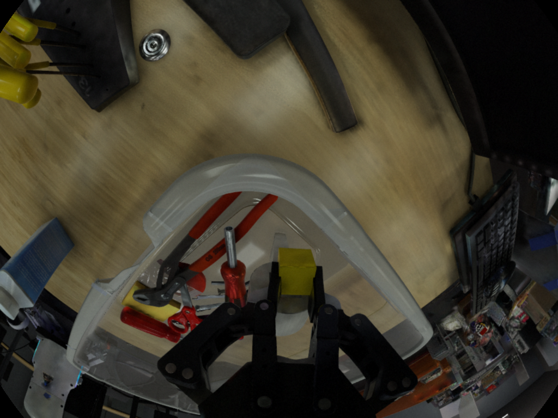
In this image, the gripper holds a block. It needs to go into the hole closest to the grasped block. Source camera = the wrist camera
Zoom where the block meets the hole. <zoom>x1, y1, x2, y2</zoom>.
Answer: <zoom>220, 230, 340, 350</zoom>
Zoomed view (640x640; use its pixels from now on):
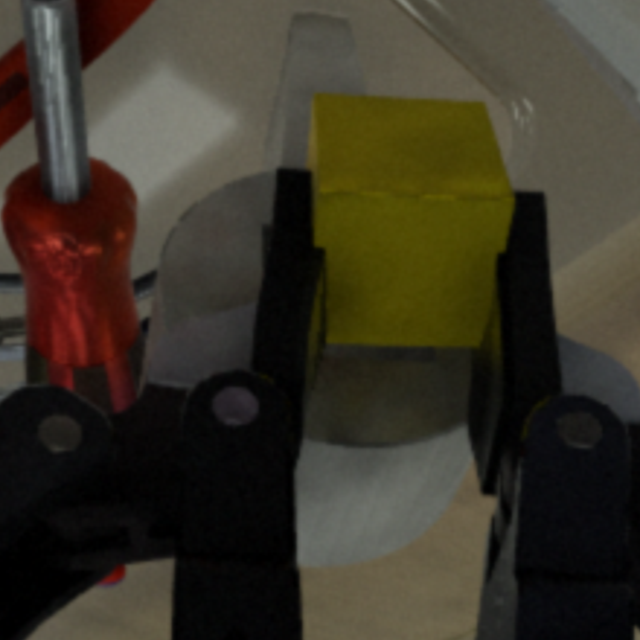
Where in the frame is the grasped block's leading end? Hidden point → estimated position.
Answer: [387, 289]
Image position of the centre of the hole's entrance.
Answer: [345, 291]
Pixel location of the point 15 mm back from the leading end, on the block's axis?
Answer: [400, 204]
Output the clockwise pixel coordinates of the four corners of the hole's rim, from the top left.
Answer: [262, 223], [417, 238], [436, 363], [264, 350]
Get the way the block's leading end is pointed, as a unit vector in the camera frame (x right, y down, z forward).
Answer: [-0.09, 0.94, 0.33]
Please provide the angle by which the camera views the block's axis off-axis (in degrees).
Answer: 52
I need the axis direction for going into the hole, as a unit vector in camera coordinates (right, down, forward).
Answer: [-0.18, 0.86, 0.48]
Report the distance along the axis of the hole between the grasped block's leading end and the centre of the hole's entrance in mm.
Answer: 12.7 mm
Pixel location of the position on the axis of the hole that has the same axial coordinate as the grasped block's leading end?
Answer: [362, 236]
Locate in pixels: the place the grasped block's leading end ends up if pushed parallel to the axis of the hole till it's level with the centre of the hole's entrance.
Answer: [368, 343]
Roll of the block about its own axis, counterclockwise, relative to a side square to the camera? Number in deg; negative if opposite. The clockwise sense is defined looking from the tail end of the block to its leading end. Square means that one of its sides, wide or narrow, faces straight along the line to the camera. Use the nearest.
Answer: 10
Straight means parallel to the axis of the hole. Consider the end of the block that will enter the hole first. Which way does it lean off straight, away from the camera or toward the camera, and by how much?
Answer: Toward the camera, 8°
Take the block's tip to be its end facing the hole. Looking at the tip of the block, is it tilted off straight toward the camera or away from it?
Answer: Toward
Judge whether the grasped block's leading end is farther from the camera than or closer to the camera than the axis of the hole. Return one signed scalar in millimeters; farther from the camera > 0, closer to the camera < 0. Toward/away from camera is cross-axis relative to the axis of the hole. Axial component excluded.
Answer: -9.0
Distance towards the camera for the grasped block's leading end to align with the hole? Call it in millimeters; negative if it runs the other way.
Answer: -9.0
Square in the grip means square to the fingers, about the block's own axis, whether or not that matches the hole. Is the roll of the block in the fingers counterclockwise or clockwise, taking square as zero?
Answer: counterclockwise
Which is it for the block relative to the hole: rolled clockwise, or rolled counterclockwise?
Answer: clockwise
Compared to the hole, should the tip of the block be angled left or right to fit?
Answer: Left.
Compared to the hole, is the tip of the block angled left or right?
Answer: Right.
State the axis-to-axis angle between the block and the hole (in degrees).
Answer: 11
